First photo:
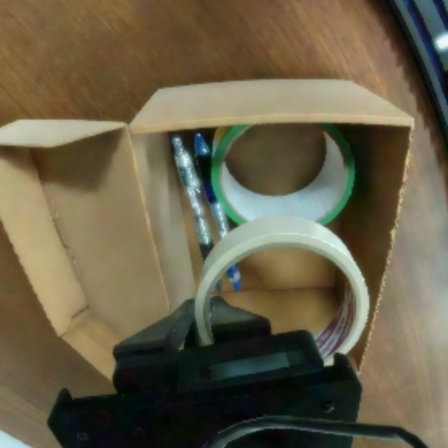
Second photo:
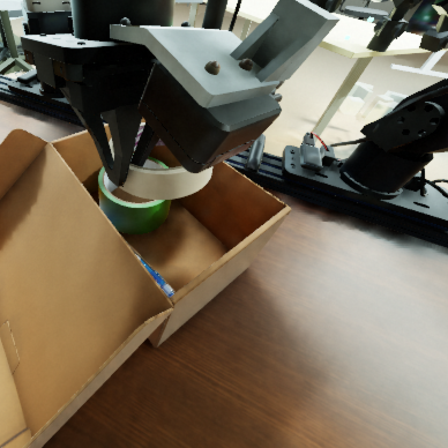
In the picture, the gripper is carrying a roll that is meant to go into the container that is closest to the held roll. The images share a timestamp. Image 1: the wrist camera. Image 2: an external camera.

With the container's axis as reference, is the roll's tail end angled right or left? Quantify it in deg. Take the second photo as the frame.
Left, 8°
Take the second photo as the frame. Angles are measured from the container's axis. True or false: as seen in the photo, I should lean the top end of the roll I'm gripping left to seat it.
False
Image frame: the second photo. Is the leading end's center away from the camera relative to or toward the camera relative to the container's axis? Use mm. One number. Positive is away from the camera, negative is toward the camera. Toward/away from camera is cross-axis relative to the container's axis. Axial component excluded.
-1.0
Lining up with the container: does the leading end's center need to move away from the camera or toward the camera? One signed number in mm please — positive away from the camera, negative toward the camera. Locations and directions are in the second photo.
1.0
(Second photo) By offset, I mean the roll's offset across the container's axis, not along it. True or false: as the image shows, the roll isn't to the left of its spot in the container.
True
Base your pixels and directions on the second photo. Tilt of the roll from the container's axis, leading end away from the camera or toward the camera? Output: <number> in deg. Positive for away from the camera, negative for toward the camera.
-6
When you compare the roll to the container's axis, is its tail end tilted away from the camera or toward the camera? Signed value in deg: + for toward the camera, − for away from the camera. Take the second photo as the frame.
-6
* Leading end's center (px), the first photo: [279, 291]
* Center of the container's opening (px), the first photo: [276, 279]
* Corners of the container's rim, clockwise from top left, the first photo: [129, 136], [409, 124], [358, 369], [188, 379]
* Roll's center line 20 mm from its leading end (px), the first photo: [282, 311]
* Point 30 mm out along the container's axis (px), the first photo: [282, 315]
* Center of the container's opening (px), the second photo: [157, 172]
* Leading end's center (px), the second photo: [160, 166]
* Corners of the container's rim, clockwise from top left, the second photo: [51, 144], [151, 112], [285, 207], [169, 299]
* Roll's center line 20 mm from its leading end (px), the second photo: [160, 147]
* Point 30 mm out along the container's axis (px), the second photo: [161, 147]
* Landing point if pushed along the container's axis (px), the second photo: [158, 173]
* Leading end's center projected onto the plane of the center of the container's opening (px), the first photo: [277, 281]
